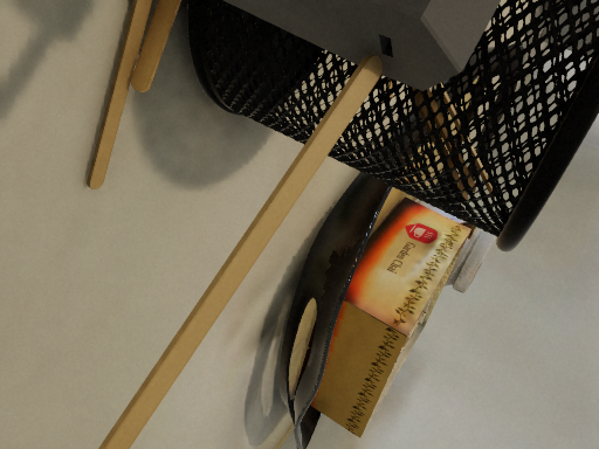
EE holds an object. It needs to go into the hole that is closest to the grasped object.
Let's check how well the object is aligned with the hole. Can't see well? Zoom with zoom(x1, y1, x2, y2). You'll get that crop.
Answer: zoom(220, 0, 480, 260)
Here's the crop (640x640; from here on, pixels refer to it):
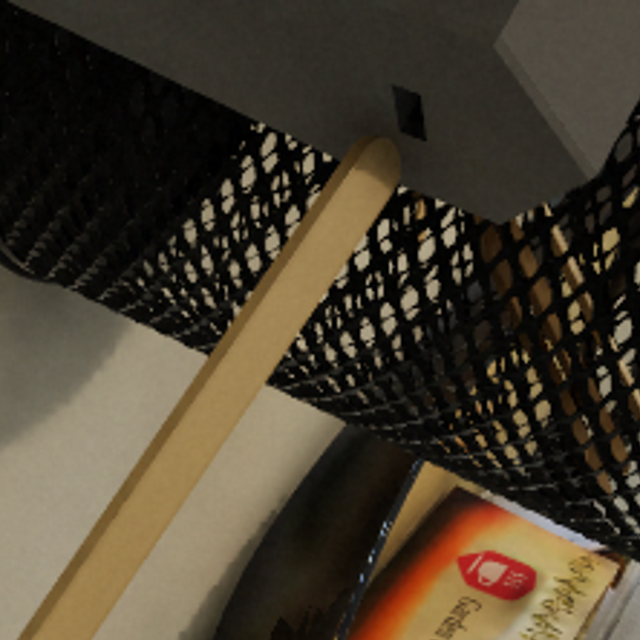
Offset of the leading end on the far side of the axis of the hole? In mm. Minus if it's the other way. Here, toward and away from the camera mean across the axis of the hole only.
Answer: 5.1
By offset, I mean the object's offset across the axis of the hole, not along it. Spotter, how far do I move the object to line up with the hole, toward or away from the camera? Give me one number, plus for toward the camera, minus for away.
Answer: +5.1 mm
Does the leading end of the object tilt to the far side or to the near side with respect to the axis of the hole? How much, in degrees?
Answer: 1° to the near side
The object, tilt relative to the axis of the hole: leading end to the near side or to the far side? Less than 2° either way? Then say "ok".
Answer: ok
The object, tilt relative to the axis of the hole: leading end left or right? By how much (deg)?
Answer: 5° right
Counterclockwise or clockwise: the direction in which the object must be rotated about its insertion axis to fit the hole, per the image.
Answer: clockwise
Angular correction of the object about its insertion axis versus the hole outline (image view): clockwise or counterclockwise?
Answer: clockwise
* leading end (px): (389, 144)
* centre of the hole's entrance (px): (409, 113)
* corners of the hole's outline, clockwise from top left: (390, 83), (420, 94), (427, 142), (399, 132)
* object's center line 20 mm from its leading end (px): (224, 389)
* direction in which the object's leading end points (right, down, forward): [0.56, -0.83, 0.06]
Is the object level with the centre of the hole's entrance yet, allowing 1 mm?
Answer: yes
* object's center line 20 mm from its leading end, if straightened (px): (245, 401)
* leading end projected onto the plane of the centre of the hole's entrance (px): (390, 142)
